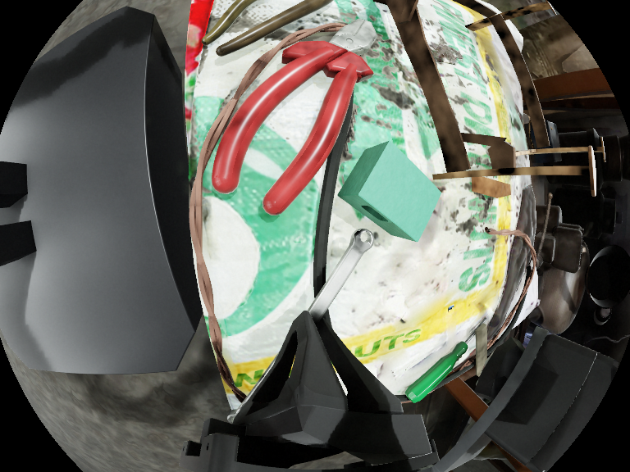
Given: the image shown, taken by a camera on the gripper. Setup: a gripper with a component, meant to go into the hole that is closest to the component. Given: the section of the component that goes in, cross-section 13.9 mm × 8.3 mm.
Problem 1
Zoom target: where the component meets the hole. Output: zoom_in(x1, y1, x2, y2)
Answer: zoom_in(260, 160, 420, 320)
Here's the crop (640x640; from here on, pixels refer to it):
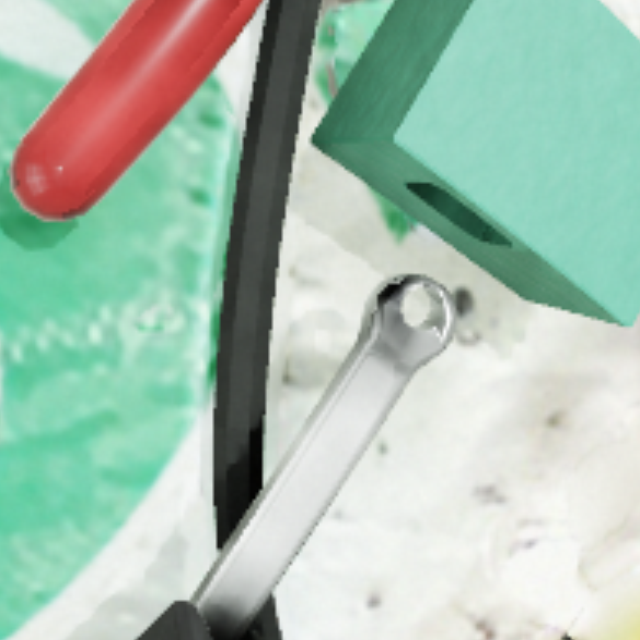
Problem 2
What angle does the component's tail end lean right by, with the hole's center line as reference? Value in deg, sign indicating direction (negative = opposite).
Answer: -1
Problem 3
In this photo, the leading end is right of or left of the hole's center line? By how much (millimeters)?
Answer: right, 1.8 mm
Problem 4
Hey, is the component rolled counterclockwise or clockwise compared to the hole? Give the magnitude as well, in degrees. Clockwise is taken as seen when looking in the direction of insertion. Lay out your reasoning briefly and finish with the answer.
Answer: Across its leading end, its midline runs from x=411, y=265 to x=454, y=294
Matched to the hole, that would run from x=413, y=266 to x=452, y=293
So it's rolled about 15° counterclockwise
=> counterclockwise, 15°
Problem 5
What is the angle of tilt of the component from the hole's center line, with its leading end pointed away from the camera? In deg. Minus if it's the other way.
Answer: -2
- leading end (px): x=433, y=280
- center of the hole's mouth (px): x=457, y=214
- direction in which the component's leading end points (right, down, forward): [0.53, -0.85, -0.02]
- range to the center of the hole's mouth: 15.3 cm
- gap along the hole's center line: 12.9 mm
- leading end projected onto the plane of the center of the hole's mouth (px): x=472, y=210
